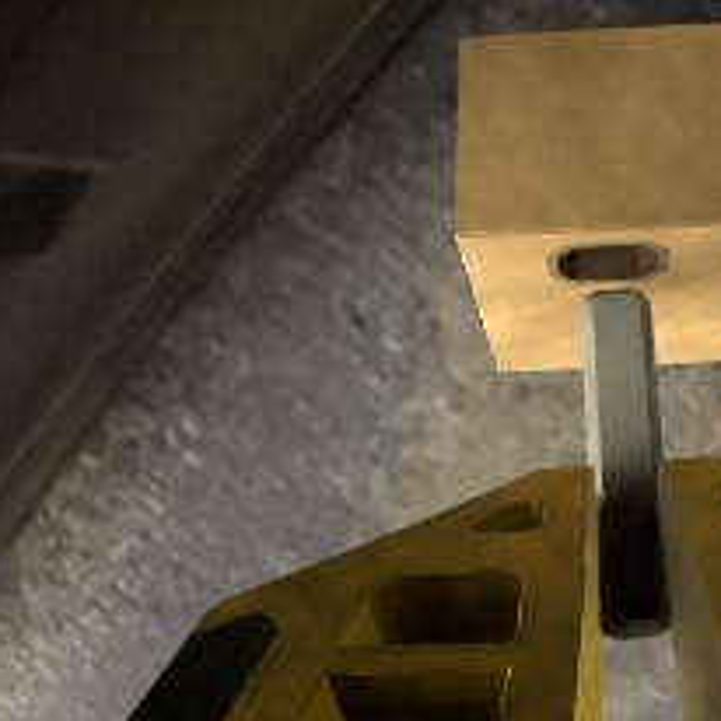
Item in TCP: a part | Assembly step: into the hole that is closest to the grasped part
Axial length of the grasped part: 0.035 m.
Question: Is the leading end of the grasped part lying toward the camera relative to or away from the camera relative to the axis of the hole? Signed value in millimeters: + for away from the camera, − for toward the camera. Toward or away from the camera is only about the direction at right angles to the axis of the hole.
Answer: 2.0
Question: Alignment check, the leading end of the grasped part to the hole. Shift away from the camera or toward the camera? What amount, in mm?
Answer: Toward, 2.0 mm
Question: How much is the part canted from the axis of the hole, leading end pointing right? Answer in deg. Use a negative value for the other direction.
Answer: -0.8
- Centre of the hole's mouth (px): x=608, y=263
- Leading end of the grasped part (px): x=614, y=294
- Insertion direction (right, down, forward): [-0.02, -0.86, 0.51]
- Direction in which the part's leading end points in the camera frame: [-0.03, -0.84, 0.54]
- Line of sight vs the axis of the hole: 64.9 degrees
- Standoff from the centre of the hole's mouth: 2.6 mm
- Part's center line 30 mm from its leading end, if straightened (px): x=628, y=587
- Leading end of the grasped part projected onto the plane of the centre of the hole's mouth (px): x=613, y=271
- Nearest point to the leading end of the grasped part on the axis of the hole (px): x=609, y=286
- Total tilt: 2.1 degrees
